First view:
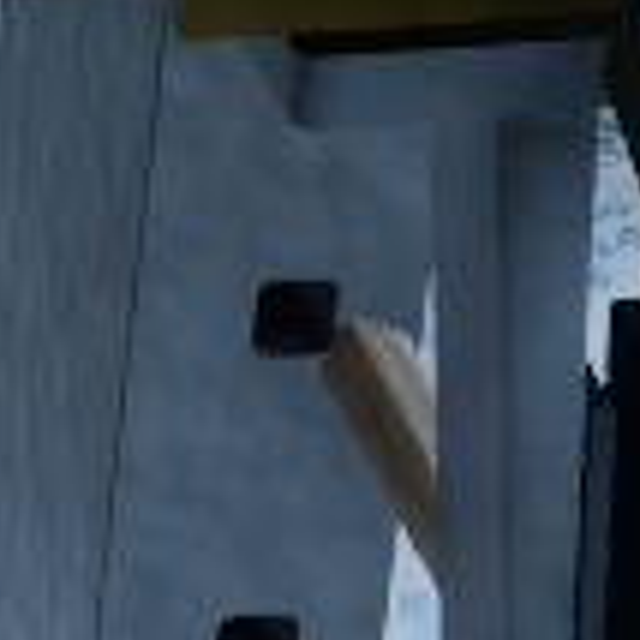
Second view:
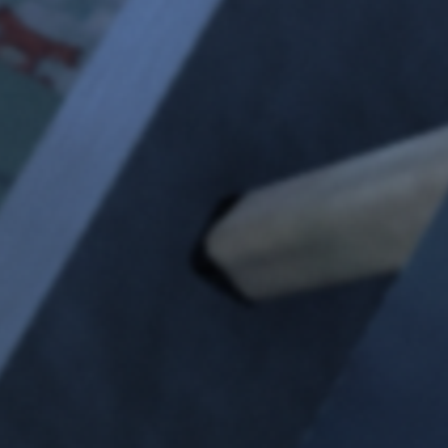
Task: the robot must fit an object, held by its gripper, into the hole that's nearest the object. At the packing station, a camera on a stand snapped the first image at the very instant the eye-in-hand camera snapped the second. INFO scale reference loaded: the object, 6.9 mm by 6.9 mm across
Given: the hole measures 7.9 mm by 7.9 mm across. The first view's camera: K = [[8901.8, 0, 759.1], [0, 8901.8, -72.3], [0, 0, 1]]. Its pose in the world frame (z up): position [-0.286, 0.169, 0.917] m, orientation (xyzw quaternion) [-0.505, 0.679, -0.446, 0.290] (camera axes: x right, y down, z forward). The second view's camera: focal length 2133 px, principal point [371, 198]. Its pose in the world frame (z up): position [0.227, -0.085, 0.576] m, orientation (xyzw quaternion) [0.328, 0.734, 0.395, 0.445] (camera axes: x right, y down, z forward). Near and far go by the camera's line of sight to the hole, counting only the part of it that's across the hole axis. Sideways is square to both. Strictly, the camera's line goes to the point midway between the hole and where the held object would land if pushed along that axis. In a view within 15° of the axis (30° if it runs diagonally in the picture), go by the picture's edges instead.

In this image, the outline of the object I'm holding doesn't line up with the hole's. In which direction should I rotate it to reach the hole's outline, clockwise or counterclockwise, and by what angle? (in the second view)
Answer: Counterclockwise, 15°.
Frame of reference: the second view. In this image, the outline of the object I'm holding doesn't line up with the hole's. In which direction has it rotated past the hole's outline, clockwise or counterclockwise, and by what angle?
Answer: Clockwise, 15°.
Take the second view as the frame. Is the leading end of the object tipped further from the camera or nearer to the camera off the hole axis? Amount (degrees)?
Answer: 1° nearer
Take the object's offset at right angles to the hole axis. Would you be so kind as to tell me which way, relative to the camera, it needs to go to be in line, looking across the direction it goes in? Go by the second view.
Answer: Away from the camera
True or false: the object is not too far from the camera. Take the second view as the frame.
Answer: True
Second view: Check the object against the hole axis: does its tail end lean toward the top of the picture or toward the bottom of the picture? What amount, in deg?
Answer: 1° down
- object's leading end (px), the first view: [357, 345]
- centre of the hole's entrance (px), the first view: [295, 318]
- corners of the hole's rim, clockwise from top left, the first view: [258, 281], [342, 277], [332, 354], [249, 358]
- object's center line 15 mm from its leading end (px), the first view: [402, 425]
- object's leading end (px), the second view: [247, 248]
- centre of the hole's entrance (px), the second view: [244, 251]
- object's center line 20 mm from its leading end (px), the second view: [350, 220]
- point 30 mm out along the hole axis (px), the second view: [388, 205]
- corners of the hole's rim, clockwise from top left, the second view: [228, 186], [305, 237], [261, 317], [182, 266]
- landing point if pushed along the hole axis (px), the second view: [205, 262]
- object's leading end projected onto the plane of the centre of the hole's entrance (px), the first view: [324, 291]
